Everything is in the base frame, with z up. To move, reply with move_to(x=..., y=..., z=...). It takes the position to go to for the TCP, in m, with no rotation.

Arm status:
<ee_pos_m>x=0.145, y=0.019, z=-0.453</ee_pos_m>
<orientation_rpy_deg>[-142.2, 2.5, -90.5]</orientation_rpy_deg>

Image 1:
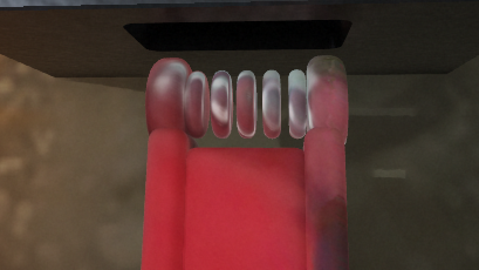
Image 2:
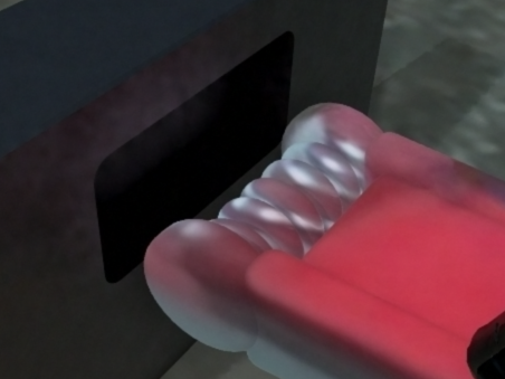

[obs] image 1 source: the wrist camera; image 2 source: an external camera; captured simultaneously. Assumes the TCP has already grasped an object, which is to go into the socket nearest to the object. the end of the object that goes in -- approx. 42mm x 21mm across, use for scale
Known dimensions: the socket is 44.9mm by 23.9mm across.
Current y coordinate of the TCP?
0.019
